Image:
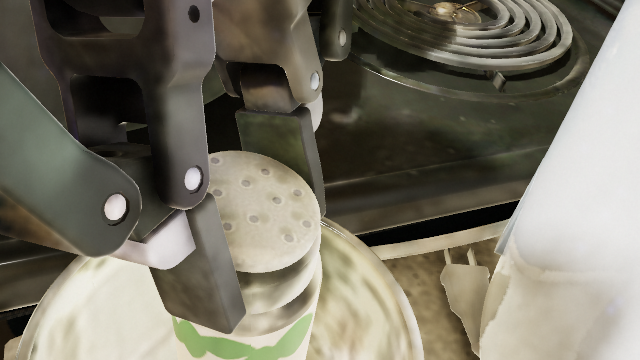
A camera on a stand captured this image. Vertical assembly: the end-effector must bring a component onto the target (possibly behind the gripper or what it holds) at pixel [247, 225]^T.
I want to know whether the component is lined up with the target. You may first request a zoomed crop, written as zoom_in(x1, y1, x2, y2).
zoom_in(130, 90, 400, 360)
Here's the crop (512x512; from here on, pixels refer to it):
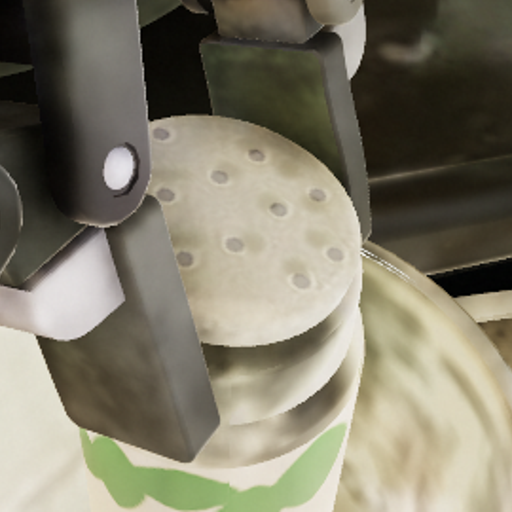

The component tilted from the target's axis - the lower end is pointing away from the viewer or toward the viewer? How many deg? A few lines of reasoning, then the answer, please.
Lower end at (220, 233)
10 mm back along its center line: (237, 185)
If it were straight, that would be at (221, 182)
The difference has a component of 1.3 px toward the viewer
At about 5.25 px/mm, that's 1.3 / 5.25 = 0.2 mm
Its tail end leans asin(0.2 / 10) = 1° that way, so its lower end points away from the viewer
=> away, 1 deg

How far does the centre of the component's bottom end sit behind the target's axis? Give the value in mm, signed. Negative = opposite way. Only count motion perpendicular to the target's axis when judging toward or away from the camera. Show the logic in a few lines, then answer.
Lower end at (220, 233), target at (222, 257)
Gap along the axis ≈ 4.9 mm
Pushed straight on, it lands at (220, 255)
Its miss has a component of 1.7 px away from the viewer
Scale that way ≈ 5.25 px/mm
Offset = 1.7 / 5.25 = 0.3 mm
=> 0.3

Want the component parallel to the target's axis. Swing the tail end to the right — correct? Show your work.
Lower end at (220, 233)
10 mm back along its center line: (237, 185)
If it were straight, that would be at (221, 182)
The difference has a component of 15.9 px to the right
At about 7.53 px/mm, that's 15.9 / 7.53 = 2.1 mm
Its tail end leans asin(2.1 / 10) = 12° that way, so its lower end points to the left
=> no

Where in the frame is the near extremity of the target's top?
(220, 378)

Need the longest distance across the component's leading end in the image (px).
280 px

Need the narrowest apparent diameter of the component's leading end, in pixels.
206 px

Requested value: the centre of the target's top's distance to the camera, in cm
13.9 cm
